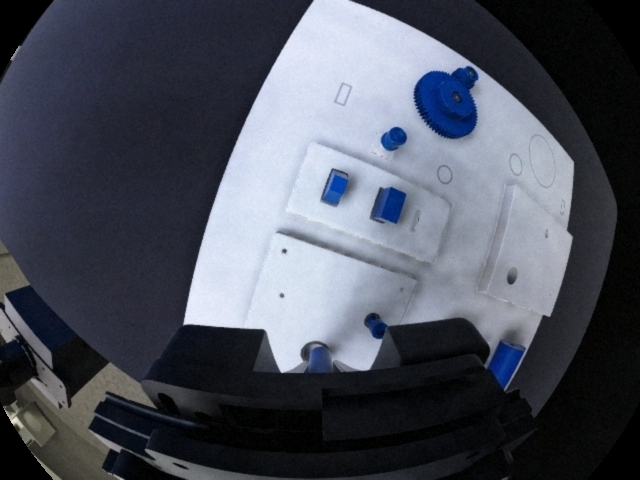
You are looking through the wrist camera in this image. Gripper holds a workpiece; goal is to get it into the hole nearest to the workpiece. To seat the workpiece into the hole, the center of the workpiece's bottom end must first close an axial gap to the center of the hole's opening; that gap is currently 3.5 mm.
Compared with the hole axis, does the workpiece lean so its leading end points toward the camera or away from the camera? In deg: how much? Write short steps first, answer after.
If it were straight, the workpiece would be seen about 33° from end-on
It's seen about 22° from end-on
Its back end leans 33 - 22 = 11° toward the camera, so its leading end points away from the camera
=> away, 11°
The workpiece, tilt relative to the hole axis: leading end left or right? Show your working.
Leading end at (320, 356)
20 mm back along its center line: (321, 366)
If it were straight, that would be at (324, 371)
The difference has a component of 2.0 px left
At about 1.51 px/mm, that's 2.0 / 1.51 = 1.3 mm
Its back end leans asin(1.3 / 20) = 4° that way, so its leading end points right
=> right
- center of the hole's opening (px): (315, 353)
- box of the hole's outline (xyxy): [303, 344, 326, 362]
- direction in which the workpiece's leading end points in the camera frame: [-0.02, 0.09, 1.00]
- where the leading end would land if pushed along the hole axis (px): (319, 353)
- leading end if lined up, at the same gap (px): (315, 356)
